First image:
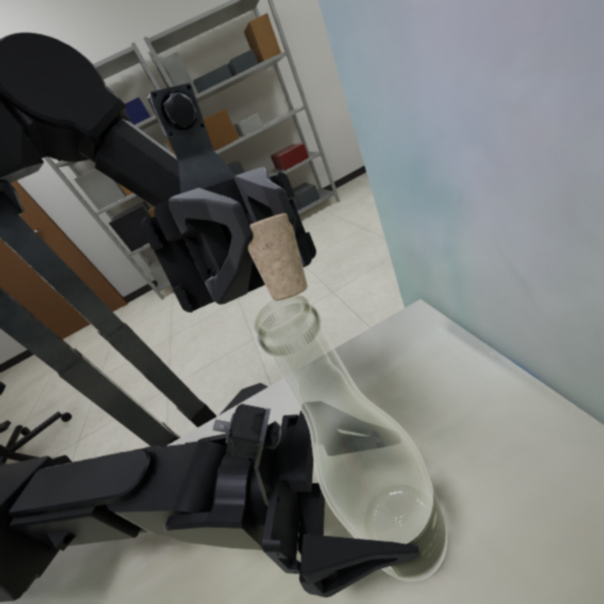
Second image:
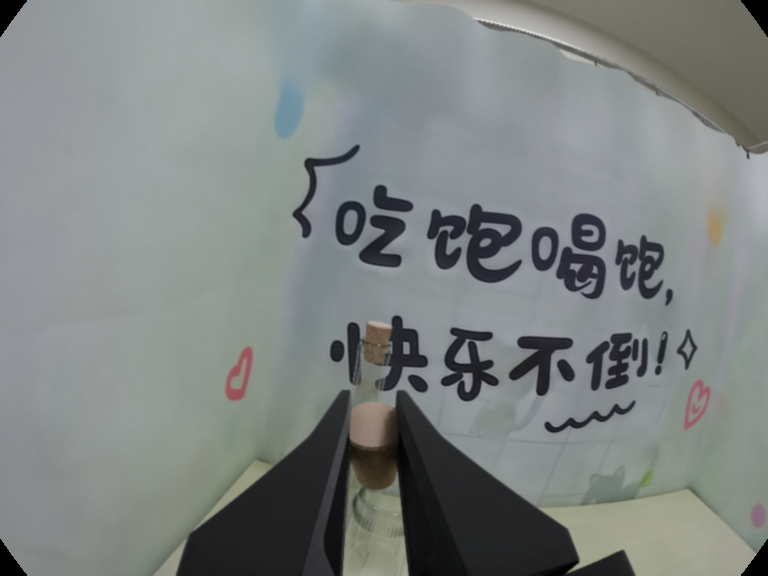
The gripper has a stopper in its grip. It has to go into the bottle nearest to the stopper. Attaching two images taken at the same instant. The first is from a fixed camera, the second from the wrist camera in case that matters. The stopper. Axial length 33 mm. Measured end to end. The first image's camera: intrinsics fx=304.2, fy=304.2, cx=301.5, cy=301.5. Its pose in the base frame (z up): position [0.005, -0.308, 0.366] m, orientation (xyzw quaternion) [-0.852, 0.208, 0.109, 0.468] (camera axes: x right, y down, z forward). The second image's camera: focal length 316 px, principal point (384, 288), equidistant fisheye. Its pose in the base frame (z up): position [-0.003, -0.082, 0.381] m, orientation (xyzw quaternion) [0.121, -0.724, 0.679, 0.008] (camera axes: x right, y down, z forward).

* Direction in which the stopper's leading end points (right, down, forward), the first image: [0.34, 0.92, 0.19]
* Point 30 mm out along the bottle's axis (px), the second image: (407, 434)

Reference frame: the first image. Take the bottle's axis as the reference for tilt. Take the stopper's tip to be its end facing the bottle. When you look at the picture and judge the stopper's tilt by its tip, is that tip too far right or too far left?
The tip is too far left.

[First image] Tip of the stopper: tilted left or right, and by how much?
Left by 8°
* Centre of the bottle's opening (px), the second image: (392, 491)
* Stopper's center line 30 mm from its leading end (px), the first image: (266, 229)
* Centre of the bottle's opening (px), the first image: (279, 311)
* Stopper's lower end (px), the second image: (376, 474)
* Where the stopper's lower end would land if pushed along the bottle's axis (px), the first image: (296, 305)
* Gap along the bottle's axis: 6 mm

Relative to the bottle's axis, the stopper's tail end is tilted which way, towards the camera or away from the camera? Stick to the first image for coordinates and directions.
Away
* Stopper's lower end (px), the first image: (290, 294)
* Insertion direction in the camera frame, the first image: [0.38, 0.75, 0.54]
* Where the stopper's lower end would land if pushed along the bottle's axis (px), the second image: (373, 485)
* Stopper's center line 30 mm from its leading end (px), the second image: (373, 429)

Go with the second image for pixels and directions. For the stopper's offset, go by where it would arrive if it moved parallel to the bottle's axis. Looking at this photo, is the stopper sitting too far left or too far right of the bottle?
It's sitting too far left.

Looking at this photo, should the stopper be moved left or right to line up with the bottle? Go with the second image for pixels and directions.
It should be moved right.
